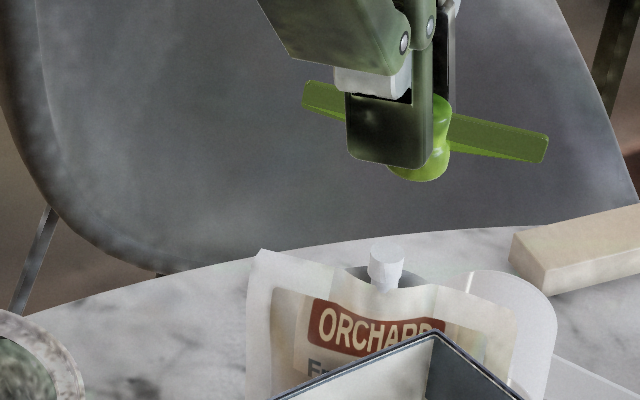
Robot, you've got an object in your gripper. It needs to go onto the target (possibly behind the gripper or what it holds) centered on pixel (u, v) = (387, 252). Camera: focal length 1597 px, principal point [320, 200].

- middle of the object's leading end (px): [412, 164]
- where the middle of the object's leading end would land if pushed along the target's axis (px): [397, 259]
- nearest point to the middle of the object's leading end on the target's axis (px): [402, 157]
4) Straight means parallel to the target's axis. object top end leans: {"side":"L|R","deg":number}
{"side":"R","deg":4.0}
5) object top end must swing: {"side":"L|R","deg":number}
{"side":"L","deg":4.0}
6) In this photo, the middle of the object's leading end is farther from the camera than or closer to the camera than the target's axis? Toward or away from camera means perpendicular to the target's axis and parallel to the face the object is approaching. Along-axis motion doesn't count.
closer
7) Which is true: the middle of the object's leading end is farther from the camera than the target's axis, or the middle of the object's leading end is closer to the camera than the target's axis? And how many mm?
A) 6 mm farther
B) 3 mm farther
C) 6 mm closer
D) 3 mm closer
D
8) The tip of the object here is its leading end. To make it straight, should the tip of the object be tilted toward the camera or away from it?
The tip should be tilted 2.6° toward the camera.
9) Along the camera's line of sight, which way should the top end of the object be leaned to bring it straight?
Away from the camera
